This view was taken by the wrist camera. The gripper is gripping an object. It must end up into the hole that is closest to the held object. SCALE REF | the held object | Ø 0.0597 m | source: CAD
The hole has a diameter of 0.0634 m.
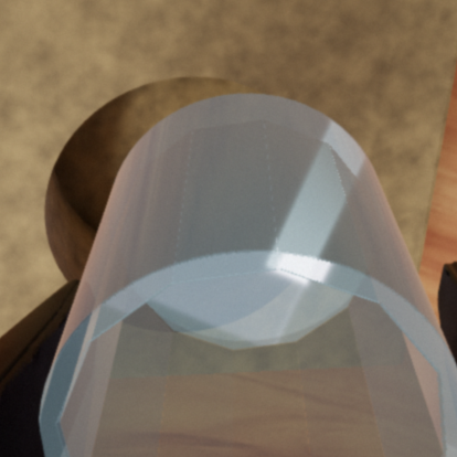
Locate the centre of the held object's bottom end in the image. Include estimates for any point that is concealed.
[246, 224]

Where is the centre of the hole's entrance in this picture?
[190, 212]

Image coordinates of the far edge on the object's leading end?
[281, 336]

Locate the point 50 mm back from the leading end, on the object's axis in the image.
[251, 369]

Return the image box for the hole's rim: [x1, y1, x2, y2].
[44, 76, 326, 332]

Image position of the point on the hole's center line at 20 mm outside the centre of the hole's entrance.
[201, 256]

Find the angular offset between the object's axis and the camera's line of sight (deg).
27 degrees

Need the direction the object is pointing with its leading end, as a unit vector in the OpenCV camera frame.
[-0.02, -0.35, 0.93]

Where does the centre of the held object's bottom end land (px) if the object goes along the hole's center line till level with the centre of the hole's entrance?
[239, 206]

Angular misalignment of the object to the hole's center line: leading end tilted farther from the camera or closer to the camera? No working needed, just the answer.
farther

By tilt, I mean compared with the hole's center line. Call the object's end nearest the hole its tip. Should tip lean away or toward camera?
toward

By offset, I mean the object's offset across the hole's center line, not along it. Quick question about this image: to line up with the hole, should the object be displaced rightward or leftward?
It should be displaced leftward.

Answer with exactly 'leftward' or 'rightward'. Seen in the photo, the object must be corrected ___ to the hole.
leftward

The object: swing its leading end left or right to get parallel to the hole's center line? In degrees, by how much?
left, 9 degrees

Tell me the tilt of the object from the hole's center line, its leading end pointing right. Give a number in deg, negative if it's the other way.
+9
